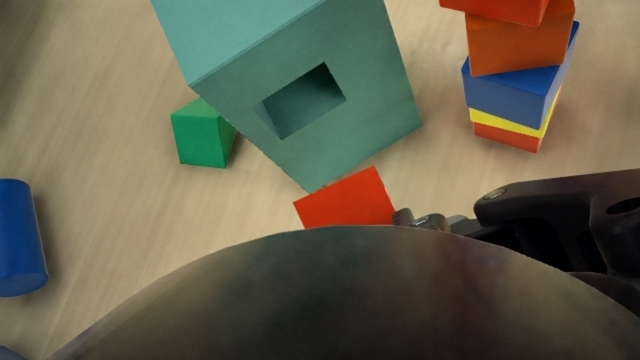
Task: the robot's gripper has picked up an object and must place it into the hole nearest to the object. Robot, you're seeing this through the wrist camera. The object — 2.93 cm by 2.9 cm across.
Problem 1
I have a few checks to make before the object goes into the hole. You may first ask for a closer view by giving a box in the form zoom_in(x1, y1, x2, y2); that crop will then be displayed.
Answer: zoom_in(180, 30, 420, 270)
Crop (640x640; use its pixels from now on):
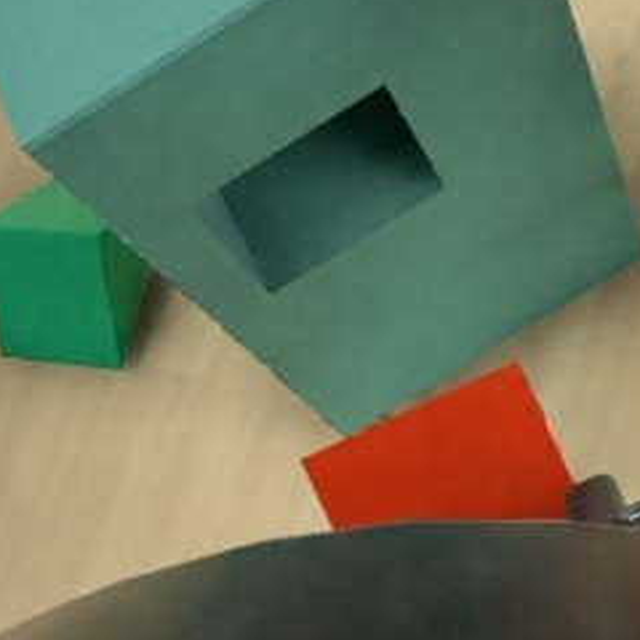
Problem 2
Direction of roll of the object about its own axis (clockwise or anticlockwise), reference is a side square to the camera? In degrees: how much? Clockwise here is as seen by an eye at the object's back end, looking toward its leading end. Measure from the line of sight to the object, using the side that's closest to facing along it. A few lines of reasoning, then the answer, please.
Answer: Across its leading end, its midline runs from (334, 490) to (537, 399)
Square to the camera, that would run from (331, 487) to (538, 403)
So it's rolled about 6° anticlockwise
Answer: Anticlockwise, 6°
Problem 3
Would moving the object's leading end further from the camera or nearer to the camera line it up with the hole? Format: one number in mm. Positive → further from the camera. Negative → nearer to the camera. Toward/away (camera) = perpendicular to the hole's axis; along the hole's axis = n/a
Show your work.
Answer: Leading end at (435, 445), hole at (324, 197)
Gap along the axis ≈ 39.0 mm
Pushed straight in, it lands at (313, 222)
Its miss has a component of 17.1 px further from the camera
Scale that way ≈ 3.84 px/mm
Offset = 17.1 / 3.84 = 4.5 mm
Answer: -4.5
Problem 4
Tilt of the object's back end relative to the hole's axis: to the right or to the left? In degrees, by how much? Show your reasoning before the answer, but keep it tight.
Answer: Leading end at (435, 445)
10 mm back along its center line: (462, 512)
If it were straight, that would be at (469, 509)
The difference has a component of 8.2 px to the left
At about 7.8 px/mm, that's 8.2 / 7.8 = 1.1 mm
Its back end leans asin(1.1 / 10) = 6° that way, so its leading end points to the right
Answer: Left, 6°
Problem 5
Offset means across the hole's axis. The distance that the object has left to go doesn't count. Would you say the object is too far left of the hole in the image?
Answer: Yes
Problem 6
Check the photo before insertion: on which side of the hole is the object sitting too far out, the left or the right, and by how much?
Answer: The left, 3.0 mm
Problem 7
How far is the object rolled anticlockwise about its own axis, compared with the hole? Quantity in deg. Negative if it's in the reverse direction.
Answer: -2
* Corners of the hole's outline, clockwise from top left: (187, 207), (385, 83), (445, 188), (271, 294)
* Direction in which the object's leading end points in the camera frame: [-0.33, -0.85, 0.41]
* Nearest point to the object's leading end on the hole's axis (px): (449, 422)
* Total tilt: 6°
